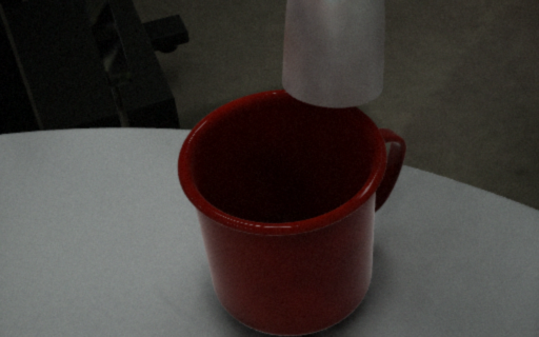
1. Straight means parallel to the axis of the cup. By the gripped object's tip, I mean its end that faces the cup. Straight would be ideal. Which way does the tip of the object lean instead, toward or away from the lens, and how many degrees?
Toward the lens, 11°
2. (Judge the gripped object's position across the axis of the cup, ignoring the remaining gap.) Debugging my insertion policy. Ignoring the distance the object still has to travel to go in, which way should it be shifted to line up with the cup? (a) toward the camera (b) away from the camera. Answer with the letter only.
a
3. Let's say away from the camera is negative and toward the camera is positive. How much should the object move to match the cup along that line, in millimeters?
+28.8 mm
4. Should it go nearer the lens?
Yes
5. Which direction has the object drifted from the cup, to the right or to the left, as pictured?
It has drifted to the right.
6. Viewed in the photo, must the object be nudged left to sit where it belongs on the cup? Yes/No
Yes
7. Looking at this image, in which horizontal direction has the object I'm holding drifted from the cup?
To the right.
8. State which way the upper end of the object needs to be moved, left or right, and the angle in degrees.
Left, 6 degrees
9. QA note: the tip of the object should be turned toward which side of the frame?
Right
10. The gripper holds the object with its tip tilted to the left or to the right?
The tip is tilted to the left.
